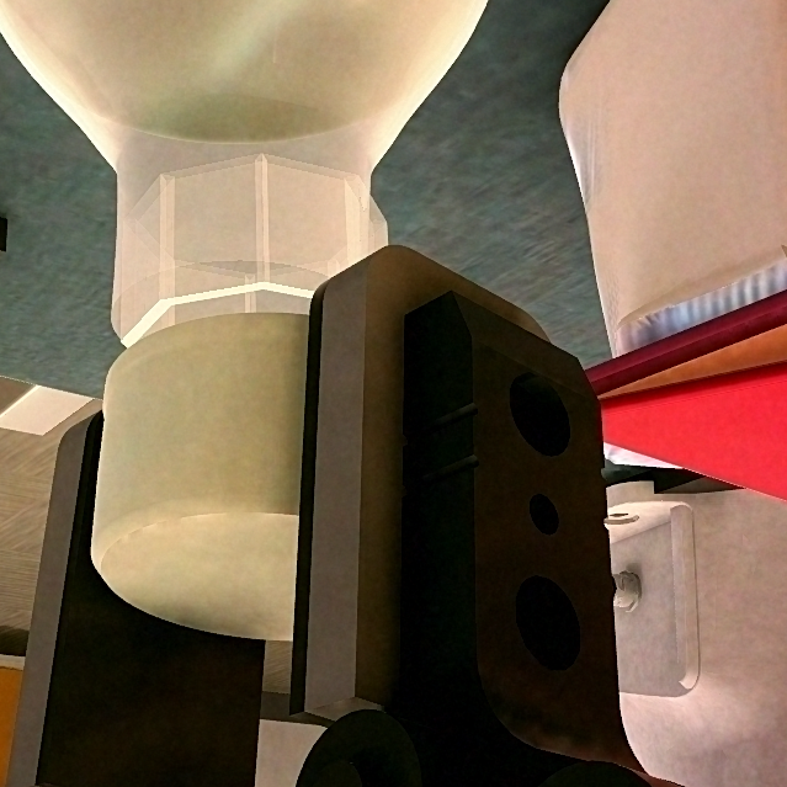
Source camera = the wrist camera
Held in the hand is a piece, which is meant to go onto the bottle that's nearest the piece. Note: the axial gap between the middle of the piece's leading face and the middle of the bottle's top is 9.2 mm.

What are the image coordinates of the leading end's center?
(280, 404)

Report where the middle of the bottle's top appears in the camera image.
(257, 342)

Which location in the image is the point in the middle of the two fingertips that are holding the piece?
(289, 438)

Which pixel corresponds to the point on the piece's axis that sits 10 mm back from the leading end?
(274, 506)

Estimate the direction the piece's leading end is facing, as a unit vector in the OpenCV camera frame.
[0.08, -0.86, 0.50]

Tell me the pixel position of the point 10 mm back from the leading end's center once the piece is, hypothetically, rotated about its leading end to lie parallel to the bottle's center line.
(282, 511)

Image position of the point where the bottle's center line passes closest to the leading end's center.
(259, 431)

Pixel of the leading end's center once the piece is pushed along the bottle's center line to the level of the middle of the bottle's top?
(278, 312)

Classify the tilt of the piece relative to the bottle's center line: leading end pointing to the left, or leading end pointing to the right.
Right

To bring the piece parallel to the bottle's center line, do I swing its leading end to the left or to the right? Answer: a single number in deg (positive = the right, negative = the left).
-4

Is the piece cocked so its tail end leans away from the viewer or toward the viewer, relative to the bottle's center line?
Toward

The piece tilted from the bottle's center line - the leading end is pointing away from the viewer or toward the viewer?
Away

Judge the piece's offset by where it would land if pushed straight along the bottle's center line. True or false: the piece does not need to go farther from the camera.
False

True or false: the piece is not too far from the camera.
True

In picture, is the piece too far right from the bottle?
Yes
